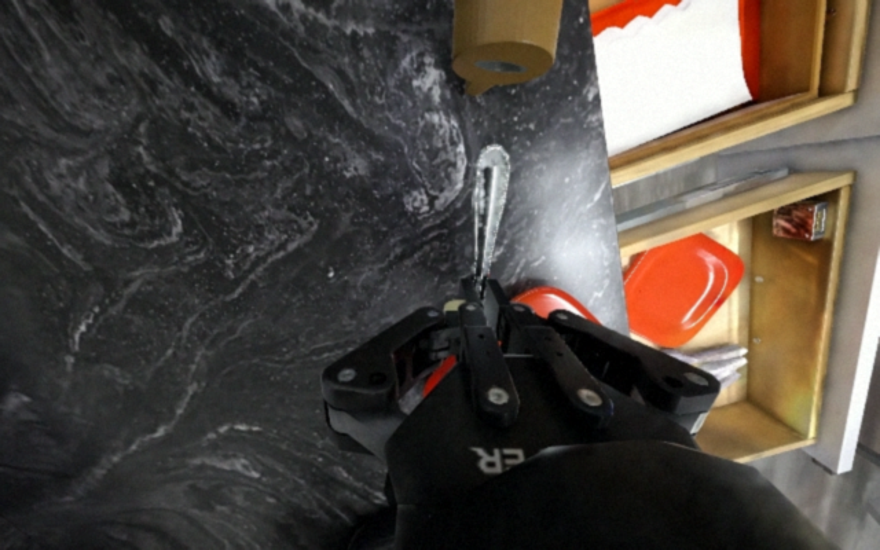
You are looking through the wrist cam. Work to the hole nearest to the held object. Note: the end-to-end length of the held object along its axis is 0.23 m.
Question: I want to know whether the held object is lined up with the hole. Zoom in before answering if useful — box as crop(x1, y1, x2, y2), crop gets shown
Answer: crop(400, 30, 730, 360)
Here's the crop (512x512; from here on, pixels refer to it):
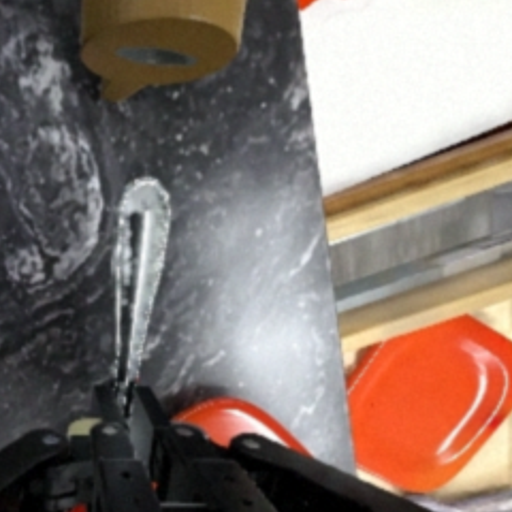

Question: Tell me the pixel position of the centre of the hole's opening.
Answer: (156, 57)

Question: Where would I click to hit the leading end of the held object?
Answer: (147, 176)

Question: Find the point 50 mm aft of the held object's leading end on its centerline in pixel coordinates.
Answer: (131, 323)

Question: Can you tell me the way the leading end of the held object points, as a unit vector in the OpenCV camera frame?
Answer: [0.04, -0.93, -0.36]

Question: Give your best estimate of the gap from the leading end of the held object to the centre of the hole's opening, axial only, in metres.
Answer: 0.033 m

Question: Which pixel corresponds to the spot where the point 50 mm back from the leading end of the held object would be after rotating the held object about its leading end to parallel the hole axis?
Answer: (133, 325)

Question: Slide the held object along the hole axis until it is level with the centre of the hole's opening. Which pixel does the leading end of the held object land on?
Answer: (157, 60)

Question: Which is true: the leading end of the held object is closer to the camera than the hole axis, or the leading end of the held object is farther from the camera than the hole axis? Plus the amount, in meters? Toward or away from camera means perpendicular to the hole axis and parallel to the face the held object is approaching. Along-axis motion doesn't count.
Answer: Farther, 0.002 m

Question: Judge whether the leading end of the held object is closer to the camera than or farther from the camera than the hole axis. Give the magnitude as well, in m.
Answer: Farther, 0.002 m

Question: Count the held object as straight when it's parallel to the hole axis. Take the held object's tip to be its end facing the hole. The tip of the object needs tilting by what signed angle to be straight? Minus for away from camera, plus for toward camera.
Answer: -3.3°

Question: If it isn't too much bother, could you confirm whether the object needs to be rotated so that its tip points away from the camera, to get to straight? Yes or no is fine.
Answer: Yes
